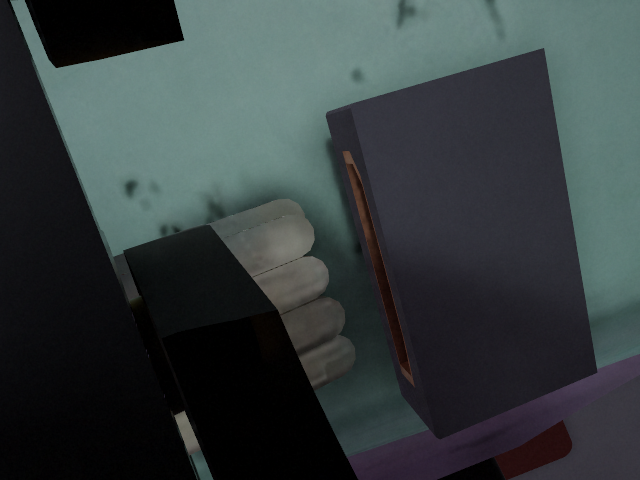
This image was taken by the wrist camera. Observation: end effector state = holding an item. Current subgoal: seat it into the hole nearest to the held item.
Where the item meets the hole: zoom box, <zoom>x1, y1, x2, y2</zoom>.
<zoom>230, 140, 570, 480</zoom>
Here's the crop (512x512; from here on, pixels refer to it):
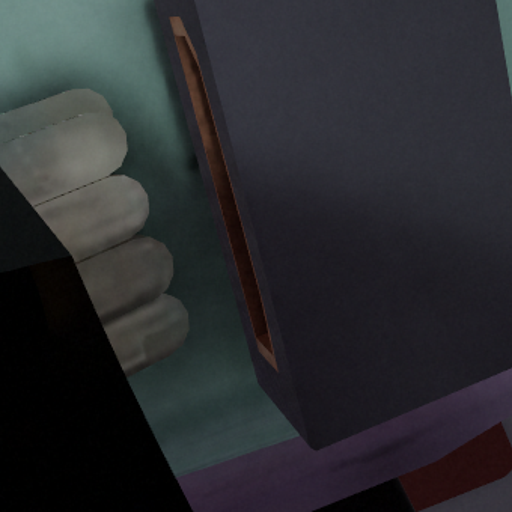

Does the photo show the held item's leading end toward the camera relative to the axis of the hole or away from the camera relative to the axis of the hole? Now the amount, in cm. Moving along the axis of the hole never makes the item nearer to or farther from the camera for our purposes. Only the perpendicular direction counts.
1.5 cm away

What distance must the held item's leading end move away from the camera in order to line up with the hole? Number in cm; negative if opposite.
-1.5

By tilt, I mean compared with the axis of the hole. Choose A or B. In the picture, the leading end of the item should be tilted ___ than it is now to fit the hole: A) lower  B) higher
A

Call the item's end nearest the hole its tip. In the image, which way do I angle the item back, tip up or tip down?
Tip down

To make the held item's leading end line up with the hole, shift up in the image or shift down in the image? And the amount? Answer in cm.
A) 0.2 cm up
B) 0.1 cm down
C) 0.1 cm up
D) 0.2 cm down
D

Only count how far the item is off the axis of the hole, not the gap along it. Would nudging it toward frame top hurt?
Yes

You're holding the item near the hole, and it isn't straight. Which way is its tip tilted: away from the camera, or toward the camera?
away

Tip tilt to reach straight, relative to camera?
11.1° toward the camera.

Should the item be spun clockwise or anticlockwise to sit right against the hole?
clockwise
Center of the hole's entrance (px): [226, 200]
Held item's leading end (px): [151, 212]
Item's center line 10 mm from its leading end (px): [95, 236]
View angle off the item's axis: 69.8°
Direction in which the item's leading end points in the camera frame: [0.87, -0.34, 0.36]
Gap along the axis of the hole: 0.8 cm
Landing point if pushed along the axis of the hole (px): [198, 195]
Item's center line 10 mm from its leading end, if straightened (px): [91, 233]
